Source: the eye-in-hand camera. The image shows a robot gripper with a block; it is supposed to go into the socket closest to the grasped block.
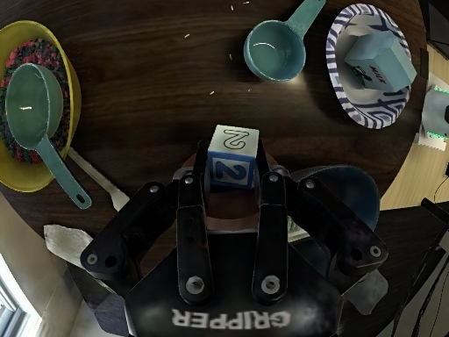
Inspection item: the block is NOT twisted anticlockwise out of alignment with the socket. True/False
True

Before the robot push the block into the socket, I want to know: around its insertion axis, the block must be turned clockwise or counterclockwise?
Counterclockwise

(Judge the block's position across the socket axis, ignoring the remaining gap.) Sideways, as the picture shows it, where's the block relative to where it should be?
Too far right

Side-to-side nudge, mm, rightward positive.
-3 mm

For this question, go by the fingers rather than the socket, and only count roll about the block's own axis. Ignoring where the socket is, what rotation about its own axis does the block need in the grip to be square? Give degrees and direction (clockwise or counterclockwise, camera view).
10° counterclockwise

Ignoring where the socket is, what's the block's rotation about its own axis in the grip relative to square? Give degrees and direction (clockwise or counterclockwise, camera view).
10° clockwise

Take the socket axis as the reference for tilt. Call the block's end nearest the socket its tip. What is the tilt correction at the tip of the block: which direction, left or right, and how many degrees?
Right, 4°

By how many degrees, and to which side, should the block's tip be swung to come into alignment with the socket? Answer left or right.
4 degrees, right

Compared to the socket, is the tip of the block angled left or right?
Left.
